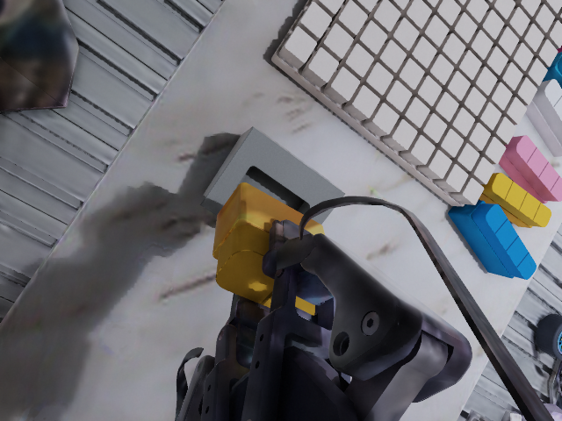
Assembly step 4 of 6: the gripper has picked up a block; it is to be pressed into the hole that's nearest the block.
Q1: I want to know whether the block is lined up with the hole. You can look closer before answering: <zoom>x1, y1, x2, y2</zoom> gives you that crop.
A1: <zoom>150, 80, 370, 300</zoom>
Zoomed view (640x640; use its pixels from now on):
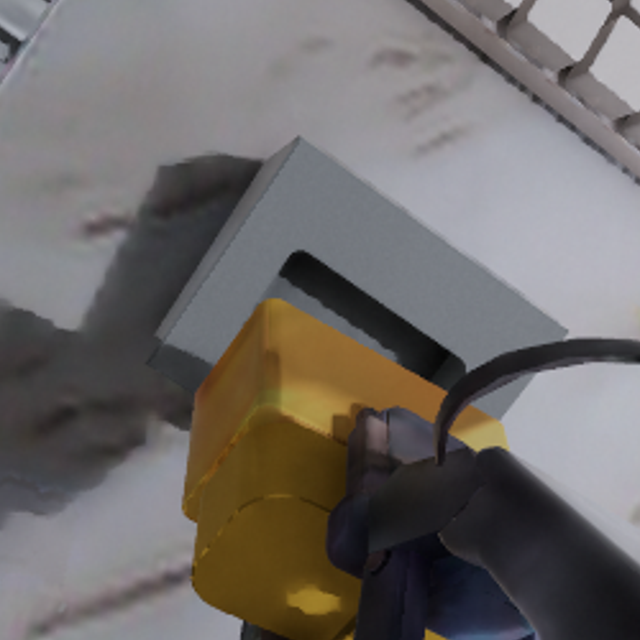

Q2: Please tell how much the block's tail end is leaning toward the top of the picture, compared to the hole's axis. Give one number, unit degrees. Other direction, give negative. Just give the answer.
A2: -17.6

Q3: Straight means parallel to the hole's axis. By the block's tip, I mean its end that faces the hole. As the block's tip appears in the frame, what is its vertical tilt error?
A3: Tip tilted up

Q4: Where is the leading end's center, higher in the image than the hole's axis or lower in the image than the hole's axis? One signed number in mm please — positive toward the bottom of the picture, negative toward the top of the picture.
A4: -7.9

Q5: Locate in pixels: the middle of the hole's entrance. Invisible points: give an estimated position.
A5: [354, 351]

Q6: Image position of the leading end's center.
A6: [353, 414]

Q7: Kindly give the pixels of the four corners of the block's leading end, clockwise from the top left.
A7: [267, 290], [511, 426], [425, 518], [188, 401]

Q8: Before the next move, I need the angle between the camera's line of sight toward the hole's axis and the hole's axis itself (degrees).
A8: 14.5°

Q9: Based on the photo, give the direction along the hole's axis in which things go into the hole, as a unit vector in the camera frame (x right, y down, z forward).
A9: [-0.06, -0.28, 0.96]

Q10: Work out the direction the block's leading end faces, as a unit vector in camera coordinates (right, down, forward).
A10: [-0.07, -0.56, 0.83]

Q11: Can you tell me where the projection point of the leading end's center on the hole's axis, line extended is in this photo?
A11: [365, 447]

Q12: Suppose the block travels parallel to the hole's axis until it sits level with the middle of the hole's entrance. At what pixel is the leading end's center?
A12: [345, 326]
